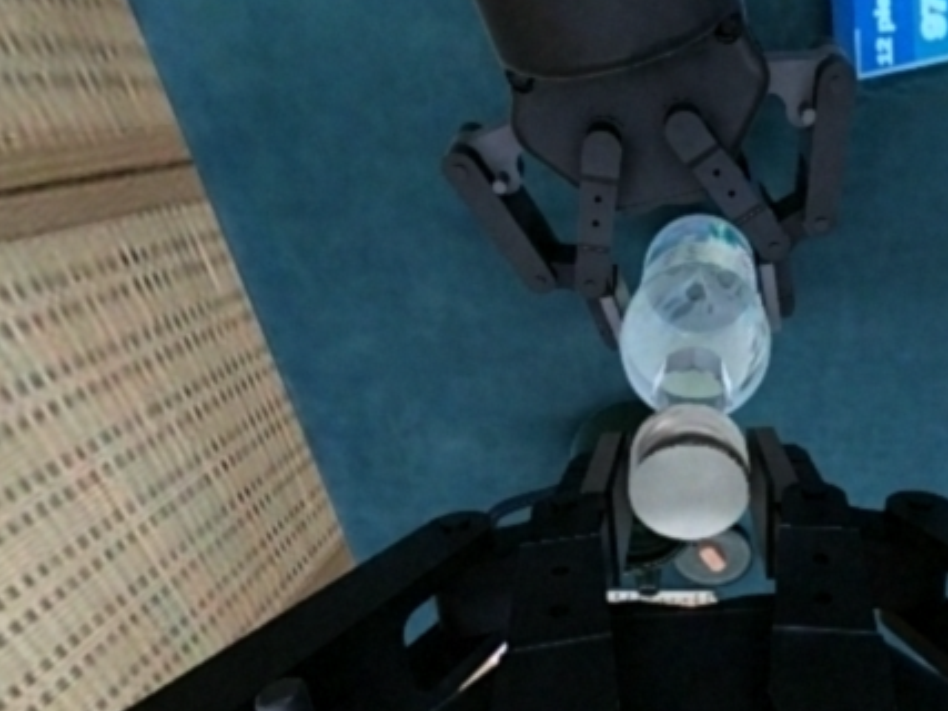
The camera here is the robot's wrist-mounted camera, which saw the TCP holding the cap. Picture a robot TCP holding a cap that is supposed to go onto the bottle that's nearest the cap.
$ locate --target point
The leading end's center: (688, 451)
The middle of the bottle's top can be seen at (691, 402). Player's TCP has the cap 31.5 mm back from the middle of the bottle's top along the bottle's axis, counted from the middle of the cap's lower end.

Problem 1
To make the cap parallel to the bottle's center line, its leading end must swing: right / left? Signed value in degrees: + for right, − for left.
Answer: +3

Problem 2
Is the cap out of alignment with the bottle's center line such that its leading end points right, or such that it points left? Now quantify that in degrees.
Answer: left, 3°

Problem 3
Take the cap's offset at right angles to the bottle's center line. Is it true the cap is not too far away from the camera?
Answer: Yes

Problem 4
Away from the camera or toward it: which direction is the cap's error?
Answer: Toward the camera.

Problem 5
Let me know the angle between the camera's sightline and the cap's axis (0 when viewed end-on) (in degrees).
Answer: 33°

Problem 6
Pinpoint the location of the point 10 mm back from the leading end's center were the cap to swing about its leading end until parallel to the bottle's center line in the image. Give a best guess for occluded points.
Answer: (687, 472)

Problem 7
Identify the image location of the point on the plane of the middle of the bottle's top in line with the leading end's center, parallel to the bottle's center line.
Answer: (692, 397)
